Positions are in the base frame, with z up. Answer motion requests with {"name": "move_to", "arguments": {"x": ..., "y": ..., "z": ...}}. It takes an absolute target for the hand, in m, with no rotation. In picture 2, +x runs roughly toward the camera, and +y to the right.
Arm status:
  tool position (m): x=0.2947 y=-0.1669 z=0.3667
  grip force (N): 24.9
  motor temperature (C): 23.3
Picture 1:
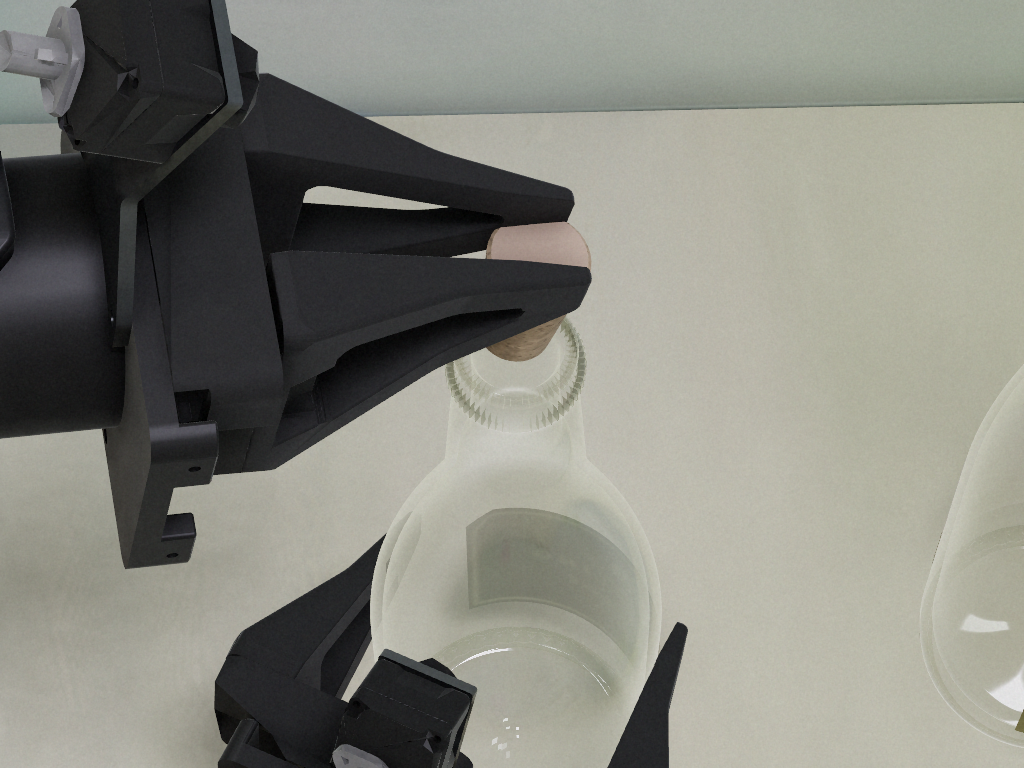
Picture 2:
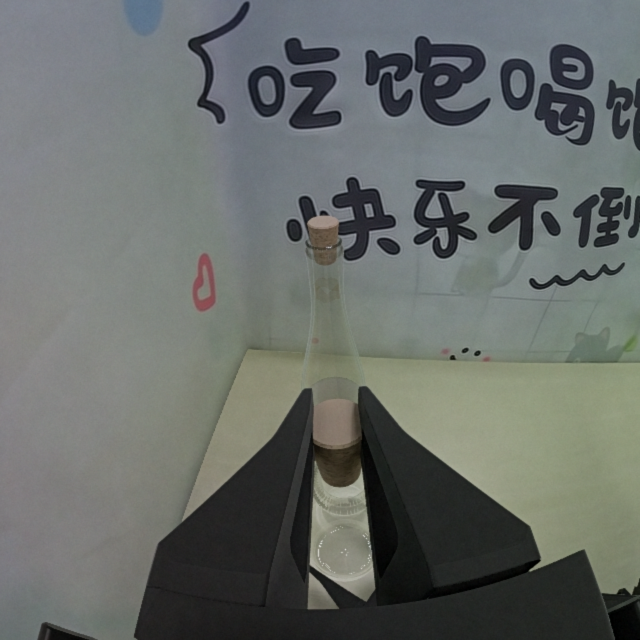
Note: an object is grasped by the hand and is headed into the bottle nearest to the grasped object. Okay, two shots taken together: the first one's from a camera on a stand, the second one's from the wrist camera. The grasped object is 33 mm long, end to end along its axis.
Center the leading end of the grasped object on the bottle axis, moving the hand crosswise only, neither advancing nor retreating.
{"name": "move_to", "arguments": {"x": 0.2944, "y": -0.1653, "z": 0.3667}}

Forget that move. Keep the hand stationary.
{"name": "move_to", "arguments": {"x": 0.2947, "y": -0.1669, "z": 0.3667}}
